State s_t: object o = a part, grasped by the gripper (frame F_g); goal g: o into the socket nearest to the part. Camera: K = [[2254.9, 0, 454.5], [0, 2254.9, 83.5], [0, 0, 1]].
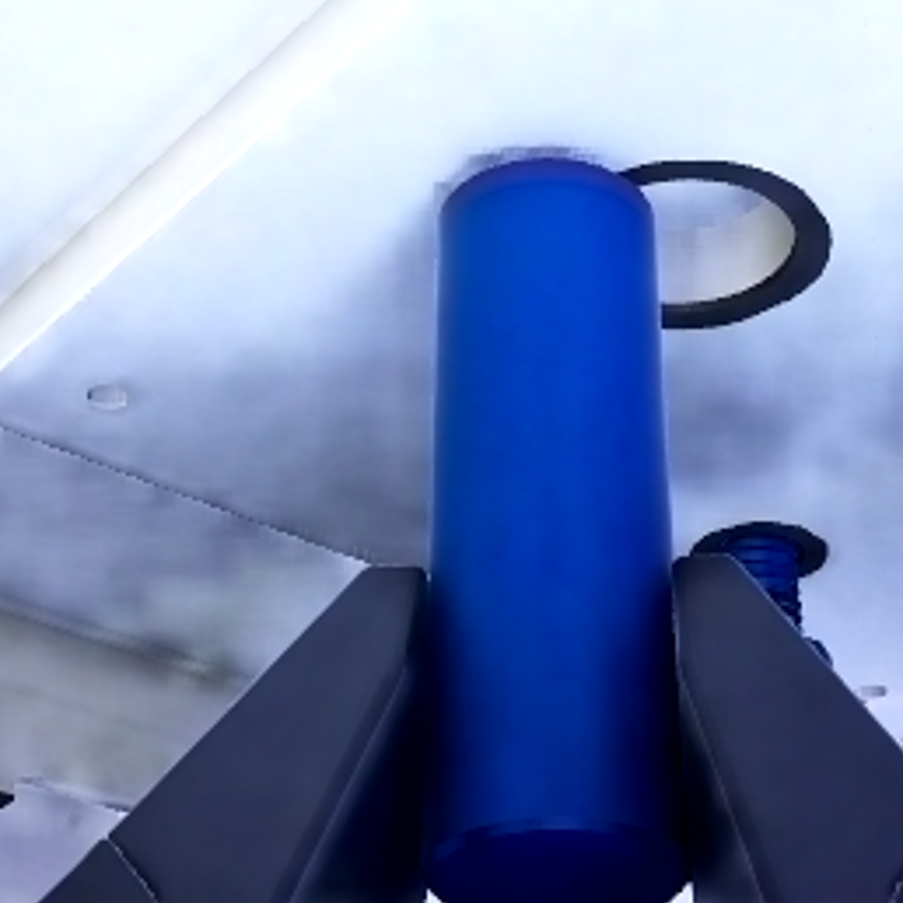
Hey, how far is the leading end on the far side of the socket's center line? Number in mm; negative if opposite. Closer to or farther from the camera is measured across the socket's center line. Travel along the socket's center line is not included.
-7.4
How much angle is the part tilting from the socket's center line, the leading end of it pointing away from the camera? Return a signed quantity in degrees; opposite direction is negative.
1
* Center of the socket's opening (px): [683, 248]
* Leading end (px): [545, 222]
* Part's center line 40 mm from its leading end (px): [558, 733]
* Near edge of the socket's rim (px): [682, 179]
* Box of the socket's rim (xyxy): [571, 180, 795, 313]
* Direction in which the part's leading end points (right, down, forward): [0.01, -0.75, 0.66]
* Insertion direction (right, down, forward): [0.01, -0.76, 0.65]
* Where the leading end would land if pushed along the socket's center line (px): [545, 195]
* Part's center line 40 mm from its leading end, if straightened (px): [556, 739]
